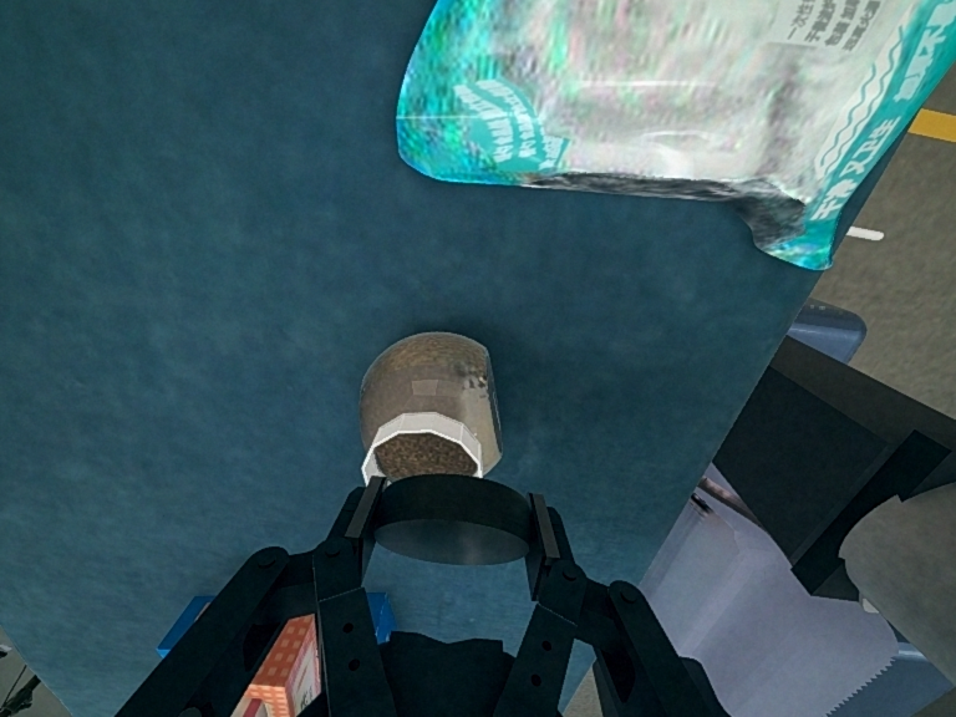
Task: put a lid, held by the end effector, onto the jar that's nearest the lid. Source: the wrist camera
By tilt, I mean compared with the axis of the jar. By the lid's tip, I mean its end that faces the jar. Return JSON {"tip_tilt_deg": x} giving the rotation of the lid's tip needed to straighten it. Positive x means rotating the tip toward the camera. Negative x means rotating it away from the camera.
{"tip_tilt_deg": -21}
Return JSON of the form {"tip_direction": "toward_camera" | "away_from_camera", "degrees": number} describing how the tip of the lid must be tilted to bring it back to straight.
{"tip_direction": "away_from_camera", "degrees": 21}
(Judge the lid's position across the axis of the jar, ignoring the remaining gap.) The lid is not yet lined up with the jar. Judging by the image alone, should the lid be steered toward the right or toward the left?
Toward the left
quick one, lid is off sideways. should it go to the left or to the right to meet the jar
to the left
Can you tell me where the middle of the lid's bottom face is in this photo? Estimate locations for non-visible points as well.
[455, 504]
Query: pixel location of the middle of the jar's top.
[422, 477]
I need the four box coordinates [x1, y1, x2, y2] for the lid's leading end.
[382, 472, 529, 528]
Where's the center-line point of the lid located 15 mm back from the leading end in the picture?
[452, 541]
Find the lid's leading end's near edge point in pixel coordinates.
[464, 474]
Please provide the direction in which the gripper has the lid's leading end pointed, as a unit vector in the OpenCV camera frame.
[0.06, -0.74, 0.67]
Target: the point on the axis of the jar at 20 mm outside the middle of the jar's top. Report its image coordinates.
[415, 512]
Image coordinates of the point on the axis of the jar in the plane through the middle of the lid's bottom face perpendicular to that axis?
[417, 501]
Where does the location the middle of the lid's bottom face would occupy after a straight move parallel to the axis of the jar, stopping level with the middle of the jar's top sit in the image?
[457, 481]
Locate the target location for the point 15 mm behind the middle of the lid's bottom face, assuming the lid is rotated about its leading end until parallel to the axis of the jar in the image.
[453, 534]
